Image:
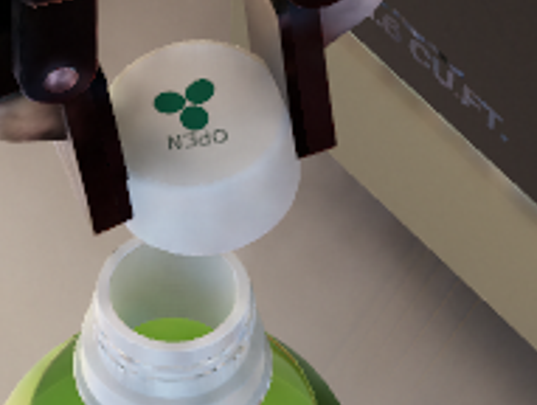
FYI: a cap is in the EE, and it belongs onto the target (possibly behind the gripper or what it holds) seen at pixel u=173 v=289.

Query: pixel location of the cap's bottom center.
(205, 180)
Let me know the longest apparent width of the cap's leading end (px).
193
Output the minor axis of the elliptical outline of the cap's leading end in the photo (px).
155
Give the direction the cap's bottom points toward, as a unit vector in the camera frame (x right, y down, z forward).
[0.14, 0.52, 0.84]
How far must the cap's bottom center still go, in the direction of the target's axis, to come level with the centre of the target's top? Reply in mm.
28.1 mm
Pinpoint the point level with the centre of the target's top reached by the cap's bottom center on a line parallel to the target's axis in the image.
(203, 287)
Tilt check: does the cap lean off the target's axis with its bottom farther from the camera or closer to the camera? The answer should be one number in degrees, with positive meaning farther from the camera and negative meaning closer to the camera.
2
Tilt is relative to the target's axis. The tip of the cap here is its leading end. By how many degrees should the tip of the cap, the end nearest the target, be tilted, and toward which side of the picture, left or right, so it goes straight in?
7° to the left
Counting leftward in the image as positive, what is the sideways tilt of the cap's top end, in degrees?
7°
